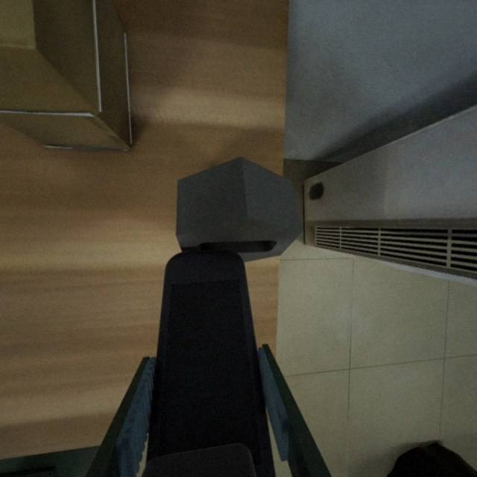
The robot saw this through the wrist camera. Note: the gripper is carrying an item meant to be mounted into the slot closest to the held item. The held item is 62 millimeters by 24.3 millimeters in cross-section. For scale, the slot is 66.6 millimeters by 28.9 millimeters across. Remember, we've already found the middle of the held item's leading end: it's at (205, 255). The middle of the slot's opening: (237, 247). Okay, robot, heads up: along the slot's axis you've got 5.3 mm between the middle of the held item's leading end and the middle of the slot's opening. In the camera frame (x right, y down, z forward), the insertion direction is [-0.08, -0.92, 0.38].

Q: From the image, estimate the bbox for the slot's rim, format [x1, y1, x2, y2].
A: [197, 240, 279, 254]
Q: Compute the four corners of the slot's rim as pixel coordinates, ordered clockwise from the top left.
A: (197, 242), (279, 240), (270, 251), (199, 254)
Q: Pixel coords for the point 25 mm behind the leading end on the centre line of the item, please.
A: (206, 282)
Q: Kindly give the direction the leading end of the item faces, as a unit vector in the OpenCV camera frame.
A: [-0.11, -0.81, 0.58]
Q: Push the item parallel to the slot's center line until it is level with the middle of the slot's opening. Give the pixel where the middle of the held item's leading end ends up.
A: (205, 249)
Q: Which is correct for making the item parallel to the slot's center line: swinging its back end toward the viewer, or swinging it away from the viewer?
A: Away
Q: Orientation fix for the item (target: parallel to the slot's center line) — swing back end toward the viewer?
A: No
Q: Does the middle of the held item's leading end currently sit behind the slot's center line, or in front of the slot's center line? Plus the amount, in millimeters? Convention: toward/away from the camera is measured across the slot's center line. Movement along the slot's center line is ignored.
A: Can't tell exactly from this view: somewhere between 10.0 mm in front and 1.0 mm behind. I'd look again from closer, or from another side.
